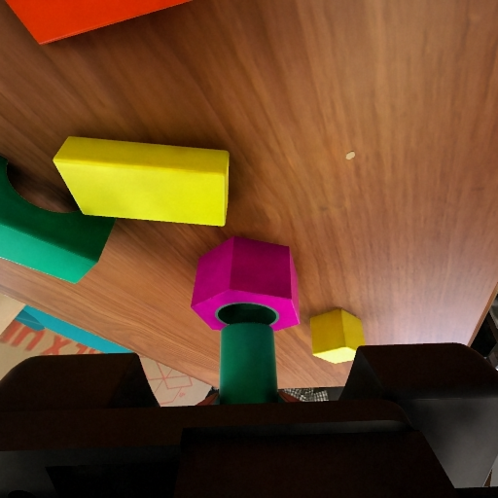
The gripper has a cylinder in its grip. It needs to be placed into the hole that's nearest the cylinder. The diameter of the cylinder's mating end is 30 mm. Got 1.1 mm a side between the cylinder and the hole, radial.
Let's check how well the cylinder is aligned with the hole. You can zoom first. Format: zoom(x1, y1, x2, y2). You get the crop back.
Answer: zoom(170, 250, 340, 420)
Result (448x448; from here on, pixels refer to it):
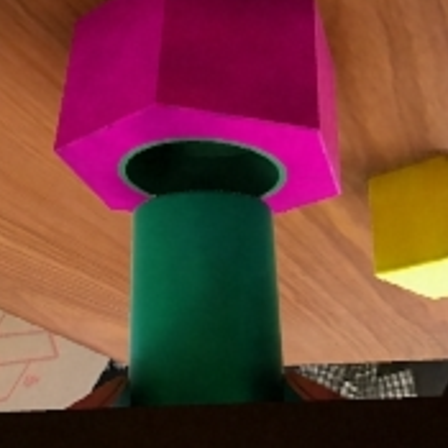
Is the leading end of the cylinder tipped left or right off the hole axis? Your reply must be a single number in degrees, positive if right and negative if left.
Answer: -4
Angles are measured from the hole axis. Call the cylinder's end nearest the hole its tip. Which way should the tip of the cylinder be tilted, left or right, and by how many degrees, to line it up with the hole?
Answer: Right, 4 degrees
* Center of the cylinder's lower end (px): (202,210)
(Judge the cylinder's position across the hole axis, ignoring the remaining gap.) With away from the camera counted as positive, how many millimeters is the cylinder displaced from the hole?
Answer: 9.1 mm
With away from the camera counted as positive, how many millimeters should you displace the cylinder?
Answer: -9.1 mm
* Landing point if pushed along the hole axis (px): (203,192)
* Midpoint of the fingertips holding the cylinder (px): (201,394)
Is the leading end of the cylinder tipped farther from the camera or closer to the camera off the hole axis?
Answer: Closer
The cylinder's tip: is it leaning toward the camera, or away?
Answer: toward
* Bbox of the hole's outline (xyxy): [125, 141, 279, 204]
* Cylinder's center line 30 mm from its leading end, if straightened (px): (195,363)
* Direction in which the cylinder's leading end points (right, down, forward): [-0.02, -0.85, 0.52]
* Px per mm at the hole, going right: 4.8
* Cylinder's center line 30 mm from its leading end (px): (205,365)
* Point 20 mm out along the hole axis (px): (197,273)
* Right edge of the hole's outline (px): (279,179)
